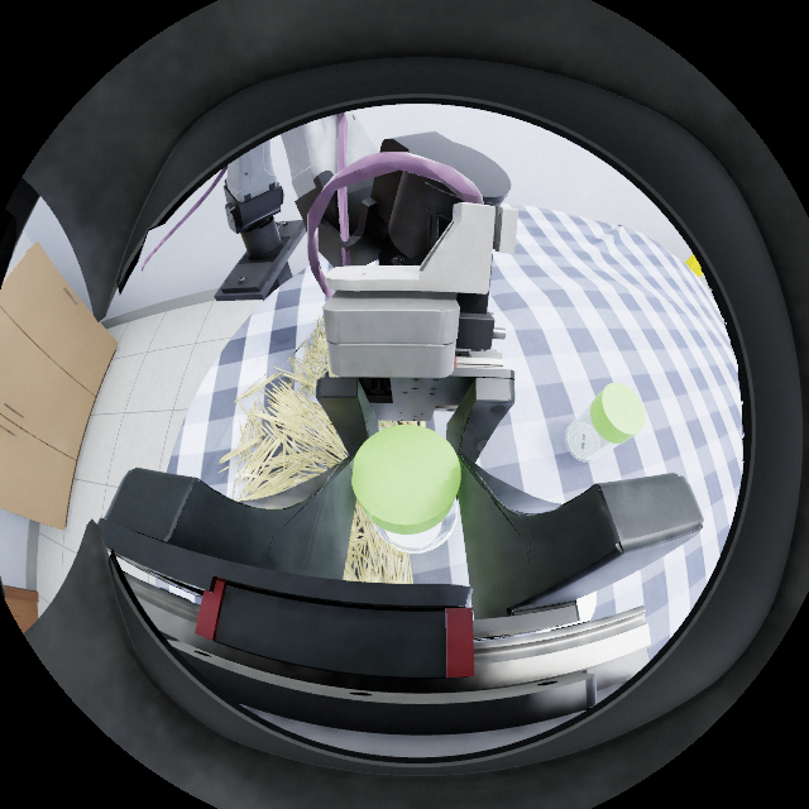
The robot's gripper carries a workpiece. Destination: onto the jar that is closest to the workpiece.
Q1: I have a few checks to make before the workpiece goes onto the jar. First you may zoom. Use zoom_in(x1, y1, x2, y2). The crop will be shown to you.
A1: zoom_in(320, 400, 530, 610)
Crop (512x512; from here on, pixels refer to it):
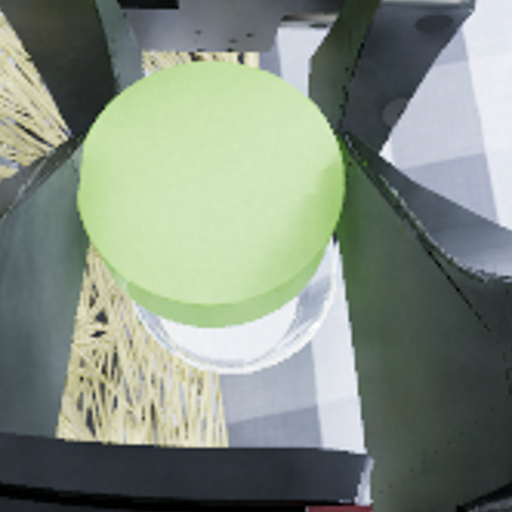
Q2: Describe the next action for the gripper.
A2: Tilt the workpiece's tail end 2° right and 8° down in the image, pivoting on its lower end. Move the workpiece 4.4 mm right and 8.7 mm down in the image. Then guide it straight on.
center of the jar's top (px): [232, 261]
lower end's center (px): [212, 213]
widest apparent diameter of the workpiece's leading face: 236 px
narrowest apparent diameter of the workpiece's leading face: 217 px
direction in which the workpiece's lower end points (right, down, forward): [0.04, 0.58, 0.81]
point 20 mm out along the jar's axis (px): [236, 246]
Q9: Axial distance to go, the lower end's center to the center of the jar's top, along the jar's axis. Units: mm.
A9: Unclear from nearly end-on: about 0 to 18 mm. A look from the side would settle it.
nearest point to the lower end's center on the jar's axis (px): [234, 254]
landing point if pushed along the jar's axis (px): [212, 223]
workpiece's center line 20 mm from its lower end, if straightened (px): [214, 190]
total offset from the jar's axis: 9.8 mm
